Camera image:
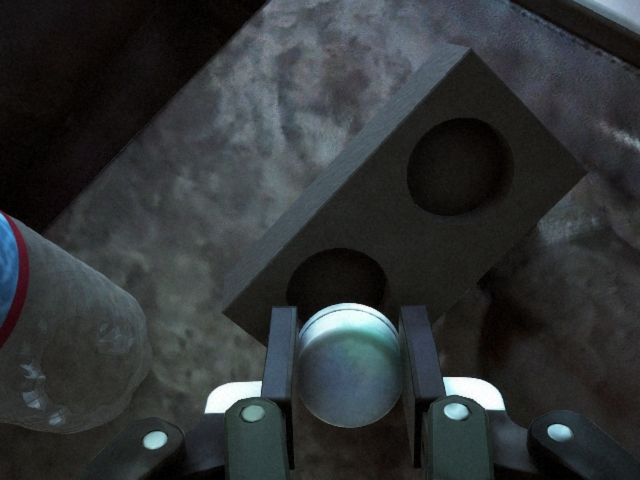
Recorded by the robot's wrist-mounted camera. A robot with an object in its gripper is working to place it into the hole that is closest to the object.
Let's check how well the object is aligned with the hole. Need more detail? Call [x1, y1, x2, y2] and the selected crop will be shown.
[190, 170, 500, 480]
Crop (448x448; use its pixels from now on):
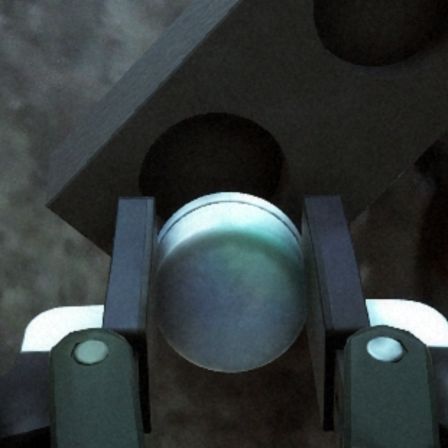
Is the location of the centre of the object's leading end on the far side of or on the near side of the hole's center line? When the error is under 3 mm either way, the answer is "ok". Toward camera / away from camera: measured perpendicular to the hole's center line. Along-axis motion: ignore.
Far side
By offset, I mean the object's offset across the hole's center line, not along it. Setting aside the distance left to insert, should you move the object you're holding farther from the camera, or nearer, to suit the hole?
Nearer
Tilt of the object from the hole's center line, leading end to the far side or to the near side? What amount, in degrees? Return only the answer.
Far side, 7.1°
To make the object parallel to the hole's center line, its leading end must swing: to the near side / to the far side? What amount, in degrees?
Near side, 7.1°
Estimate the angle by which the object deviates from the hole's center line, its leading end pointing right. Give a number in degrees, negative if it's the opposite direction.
+3.5
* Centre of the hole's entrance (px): [214, 184]
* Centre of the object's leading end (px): [229, 266]
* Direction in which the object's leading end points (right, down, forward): [0.00, -0.21, 0.98]
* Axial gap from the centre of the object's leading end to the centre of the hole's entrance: 14.1 mm
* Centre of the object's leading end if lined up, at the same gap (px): [223, 214]
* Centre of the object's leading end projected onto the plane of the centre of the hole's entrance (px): [220, 233]
